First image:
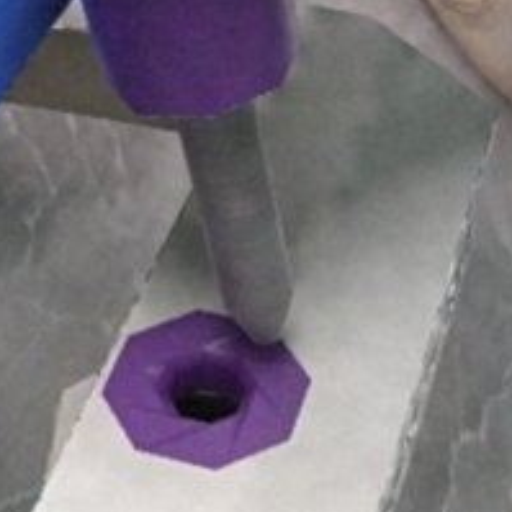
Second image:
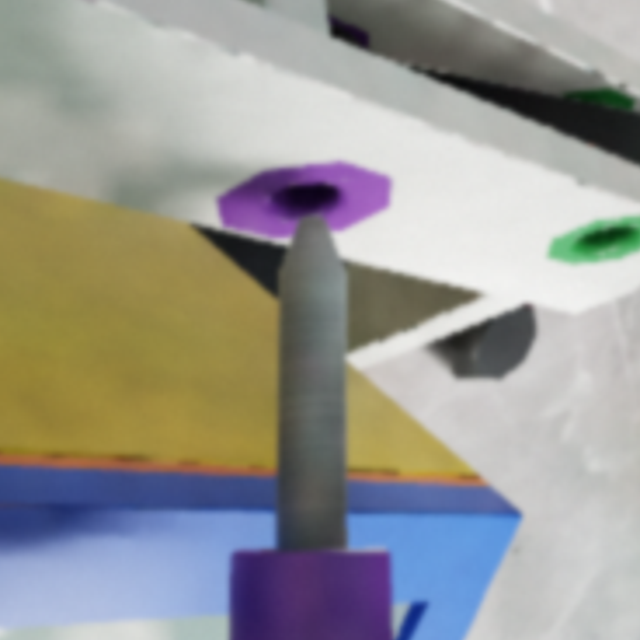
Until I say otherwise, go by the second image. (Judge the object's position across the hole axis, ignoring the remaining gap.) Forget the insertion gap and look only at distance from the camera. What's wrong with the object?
Too close to the camera.
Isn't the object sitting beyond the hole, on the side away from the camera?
No
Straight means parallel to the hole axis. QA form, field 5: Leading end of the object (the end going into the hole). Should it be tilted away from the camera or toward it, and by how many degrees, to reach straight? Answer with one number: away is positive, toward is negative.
8°
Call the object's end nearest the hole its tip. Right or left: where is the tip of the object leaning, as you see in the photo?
right
